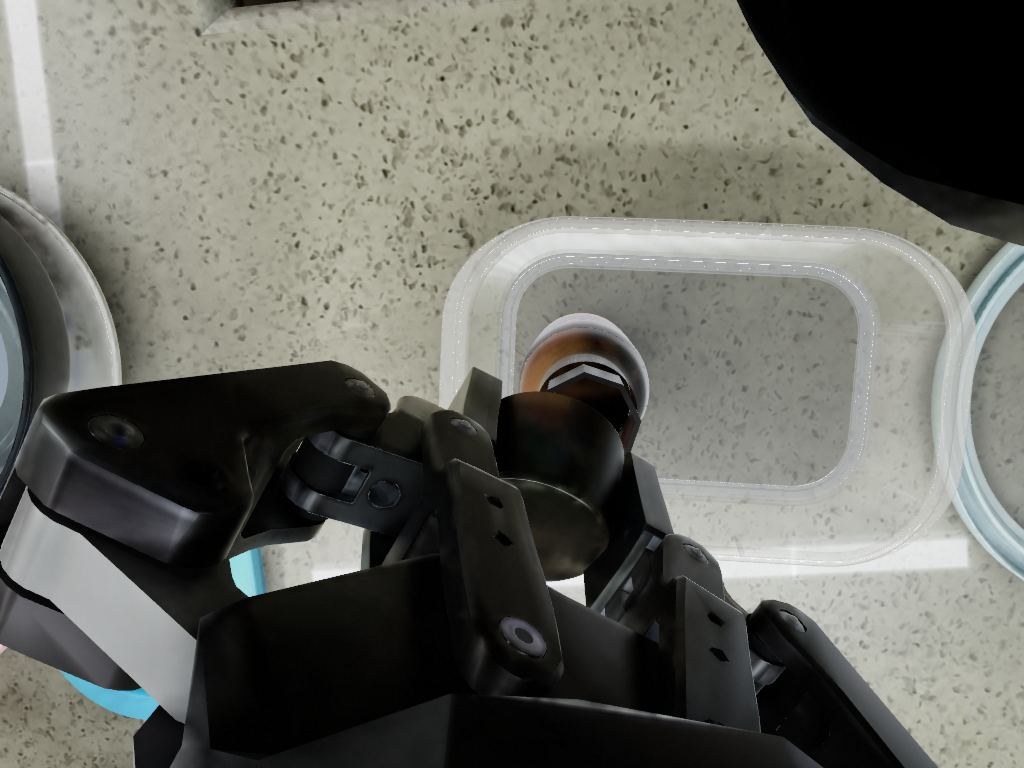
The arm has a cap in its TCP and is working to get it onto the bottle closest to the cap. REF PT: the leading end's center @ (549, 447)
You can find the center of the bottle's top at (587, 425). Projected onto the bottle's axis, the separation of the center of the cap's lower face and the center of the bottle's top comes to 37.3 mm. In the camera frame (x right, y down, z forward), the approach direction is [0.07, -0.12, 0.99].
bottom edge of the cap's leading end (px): (557, 498)
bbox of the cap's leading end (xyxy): [476, 389, 624, 499]
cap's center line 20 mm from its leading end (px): (530, 515)
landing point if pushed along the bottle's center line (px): (553, 419)
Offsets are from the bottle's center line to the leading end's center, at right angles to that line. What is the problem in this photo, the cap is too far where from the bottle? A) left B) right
A
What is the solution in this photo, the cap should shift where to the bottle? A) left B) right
B
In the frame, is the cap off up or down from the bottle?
up
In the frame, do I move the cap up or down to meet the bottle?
down
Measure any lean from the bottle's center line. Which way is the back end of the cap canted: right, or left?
It's canted left.
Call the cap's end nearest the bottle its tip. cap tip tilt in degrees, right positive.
10
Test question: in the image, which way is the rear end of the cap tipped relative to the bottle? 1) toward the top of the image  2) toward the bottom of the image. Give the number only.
2
